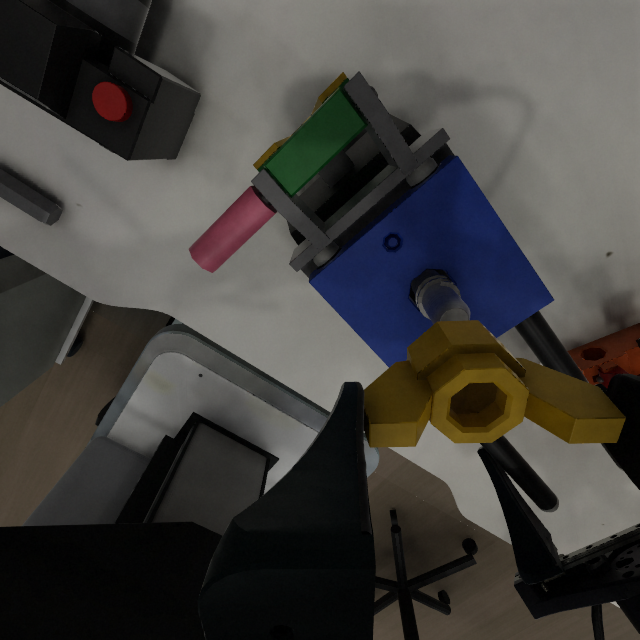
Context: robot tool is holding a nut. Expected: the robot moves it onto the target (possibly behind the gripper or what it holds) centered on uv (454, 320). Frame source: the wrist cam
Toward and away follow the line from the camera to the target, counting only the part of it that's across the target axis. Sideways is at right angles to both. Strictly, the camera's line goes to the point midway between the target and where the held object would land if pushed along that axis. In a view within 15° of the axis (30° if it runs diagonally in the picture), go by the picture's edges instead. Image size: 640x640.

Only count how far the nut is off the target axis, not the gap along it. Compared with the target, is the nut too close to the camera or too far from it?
Too far
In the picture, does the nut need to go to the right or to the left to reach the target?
It needs to go to the right.
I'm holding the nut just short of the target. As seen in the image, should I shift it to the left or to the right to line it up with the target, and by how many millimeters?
To the right, 9 mm
